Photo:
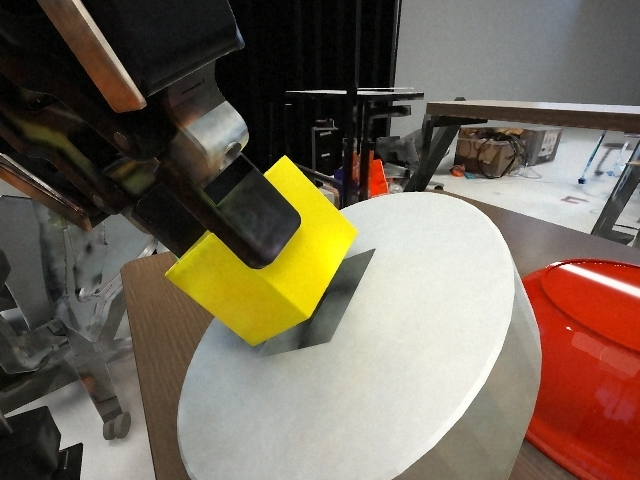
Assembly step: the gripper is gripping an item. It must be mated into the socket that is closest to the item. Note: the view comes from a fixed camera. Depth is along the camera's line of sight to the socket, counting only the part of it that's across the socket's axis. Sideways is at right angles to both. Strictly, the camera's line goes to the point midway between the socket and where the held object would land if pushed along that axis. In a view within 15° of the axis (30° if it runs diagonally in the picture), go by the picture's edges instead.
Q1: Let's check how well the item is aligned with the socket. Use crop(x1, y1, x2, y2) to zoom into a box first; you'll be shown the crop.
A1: crop(220, 200, 460, 440)
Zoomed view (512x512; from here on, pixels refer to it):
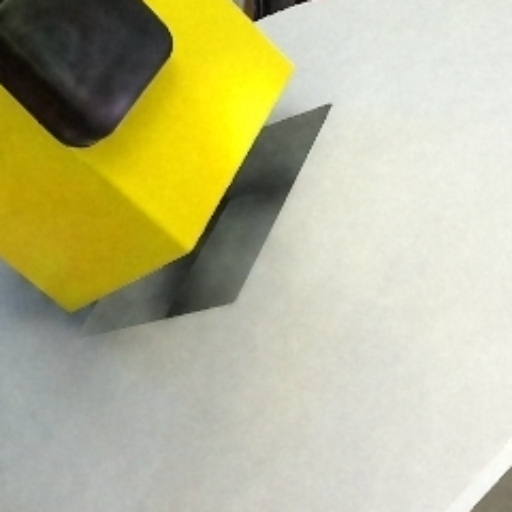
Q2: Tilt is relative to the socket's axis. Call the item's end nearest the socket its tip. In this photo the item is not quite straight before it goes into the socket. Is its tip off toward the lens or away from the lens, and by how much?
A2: Toward the lens, 10.0°
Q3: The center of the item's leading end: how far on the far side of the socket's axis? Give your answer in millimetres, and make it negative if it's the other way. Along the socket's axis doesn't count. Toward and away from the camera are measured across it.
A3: 1.7
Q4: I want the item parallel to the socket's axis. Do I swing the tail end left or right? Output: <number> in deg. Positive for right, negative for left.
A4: 6.5
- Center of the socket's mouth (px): (209, 215)
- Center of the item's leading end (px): (186, 186)
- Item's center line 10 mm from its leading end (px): (144, 146)
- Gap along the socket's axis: 6.2 mm
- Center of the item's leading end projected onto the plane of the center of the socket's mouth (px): (206, 210)
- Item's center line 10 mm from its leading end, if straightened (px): (152, 144)
